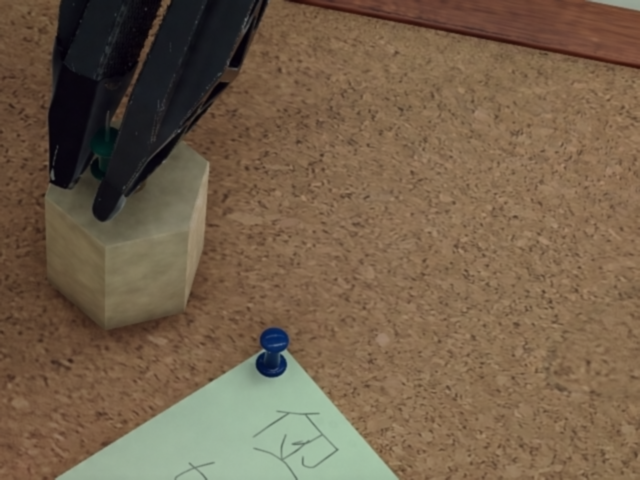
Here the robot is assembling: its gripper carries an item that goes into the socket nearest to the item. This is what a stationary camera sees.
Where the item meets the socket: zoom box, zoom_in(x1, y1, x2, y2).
zoom_in(20, 50, 230, 260)
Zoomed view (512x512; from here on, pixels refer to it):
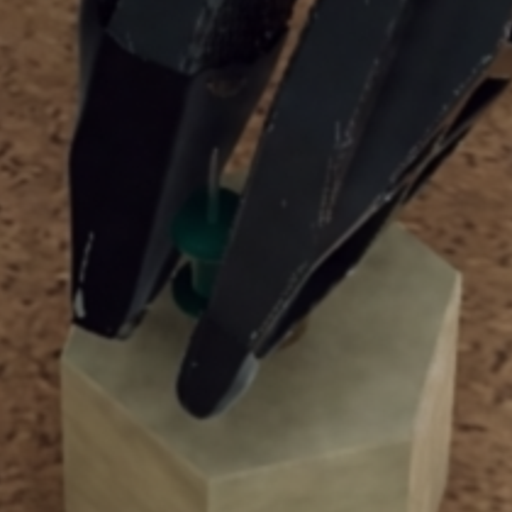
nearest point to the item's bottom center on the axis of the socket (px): (263, 263)
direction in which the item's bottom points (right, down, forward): [-0.11, 0.52, 0.85]
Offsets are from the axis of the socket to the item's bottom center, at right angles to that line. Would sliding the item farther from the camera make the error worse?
No
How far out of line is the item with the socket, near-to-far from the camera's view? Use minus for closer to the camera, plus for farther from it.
-4 mm
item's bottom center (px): (208, 295)
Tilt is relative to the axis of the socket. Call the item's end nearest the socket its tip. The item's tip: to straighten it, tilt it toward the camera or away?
Toward, by 1.6°.
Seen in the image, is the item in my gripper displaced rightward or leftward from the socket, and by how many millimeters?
Leftward, 5 mm
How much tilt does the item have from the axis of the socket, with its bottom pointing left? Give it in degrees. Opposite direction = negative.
1.4
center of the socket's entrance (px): (262, 313)
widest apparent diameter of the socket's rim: 96 px
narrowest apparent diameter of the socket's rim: 78 px
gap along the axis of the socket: 8 mm
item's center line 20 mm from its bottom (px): (214, 174)
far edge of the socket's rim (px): (263, 274)
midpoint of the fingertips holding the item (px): (148, 376)
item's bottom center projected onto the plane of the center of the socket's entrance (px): (208, 345)
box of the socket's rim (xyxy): [214, 274, 310, 352]
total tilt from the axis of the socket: 2.1°
